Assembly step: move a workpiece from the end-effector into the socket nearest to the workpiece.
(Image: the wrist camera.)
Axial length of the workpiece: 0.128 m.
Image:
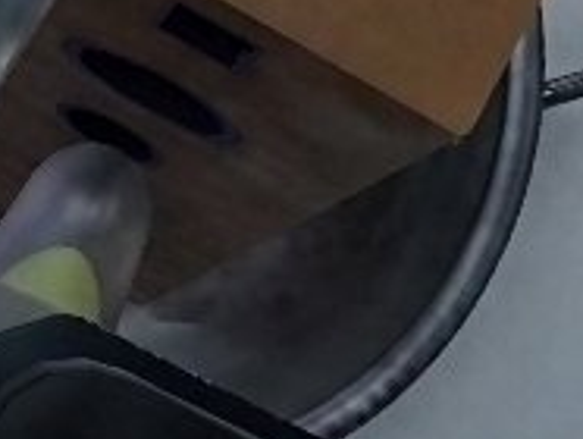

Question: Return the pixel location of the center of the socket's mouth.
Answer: (152, 91)

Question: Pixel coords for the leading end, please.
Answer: (119, 148)

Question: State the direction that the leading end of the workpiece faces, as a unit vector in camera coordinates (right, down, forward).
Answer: [0.47, -0.88, 0.01]

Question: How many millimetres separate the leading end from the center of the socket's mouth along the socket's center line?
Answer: 4.9 mm

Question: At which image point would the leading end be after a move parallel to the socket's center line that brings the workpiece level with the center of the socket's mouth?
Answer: (147, 98)

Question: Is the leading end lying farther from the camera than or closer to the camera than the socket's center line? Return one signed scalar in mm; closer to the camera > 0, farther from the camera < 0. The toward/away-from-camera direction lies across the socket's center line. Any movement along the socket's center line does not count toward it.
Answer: -2.1

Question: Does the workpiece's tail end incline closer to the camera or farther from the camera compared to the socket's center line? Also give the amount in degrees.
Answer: farther, 6°

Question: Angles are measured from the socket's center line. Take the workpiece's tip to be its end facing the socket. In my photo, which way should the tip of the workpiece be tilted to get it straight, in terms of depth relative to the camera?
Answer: Away from the camera

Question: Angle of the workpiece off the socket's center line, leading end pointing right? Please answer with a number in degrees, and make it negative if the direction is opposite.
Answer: -1
